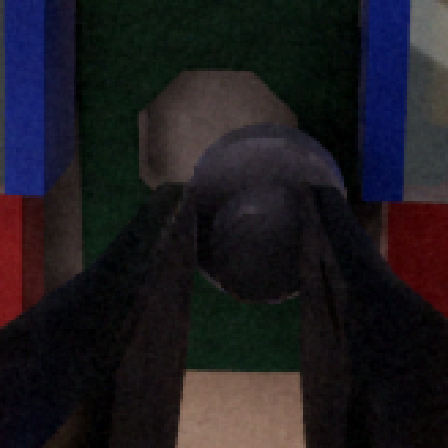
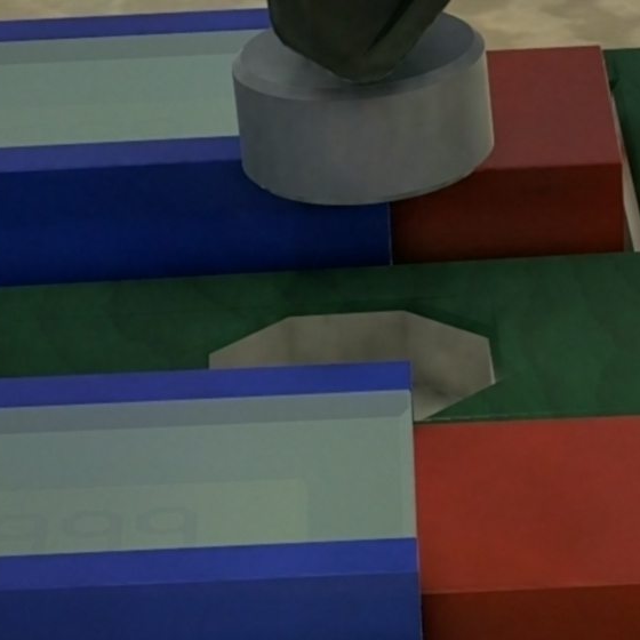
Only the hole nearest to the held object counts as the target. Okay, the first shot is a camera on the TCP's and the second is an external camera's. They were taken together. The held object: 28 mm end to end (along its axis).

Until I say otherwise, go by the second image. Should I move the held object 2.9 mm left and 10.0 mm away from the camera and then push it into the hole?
No. That move goes the wrong way. Tilt the held object's tail end 3° right, pivoting on its leading end. Move the held object 2.9 mm left and 10.0 mm toward the camera. Then push it straight in.
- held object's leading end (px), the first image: (266, 198)
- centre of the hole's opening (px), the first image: (217, 148)
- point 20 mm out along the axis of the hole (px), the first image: (205, 183)
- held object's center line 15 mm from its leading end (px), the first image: (263, 227)
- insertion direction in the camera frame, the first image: [0.03, -0.15, 0.99]
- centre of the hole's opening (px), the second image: (350, 361)
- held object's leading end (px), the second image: (369, 160)
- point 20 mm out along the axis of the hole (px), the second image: (341, 181)
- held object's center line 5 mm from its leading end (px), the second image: (364, 115)
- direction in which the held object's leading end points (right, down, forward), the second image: [0.08, 0.91, 0.41]
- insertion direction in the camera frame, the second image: [0.03, 0.91, 0.42]
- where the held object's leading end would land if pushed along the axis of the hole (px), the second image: (377, 321)
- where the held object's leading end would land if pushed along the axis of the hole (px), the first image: (271, 165)
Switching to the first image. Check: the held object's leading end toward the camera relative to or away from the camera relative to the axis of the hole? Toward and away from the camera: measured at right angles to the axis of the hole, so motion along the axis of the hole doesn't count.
away
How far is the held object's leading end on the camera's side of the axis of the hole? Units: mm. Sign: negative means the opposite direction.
-0.9
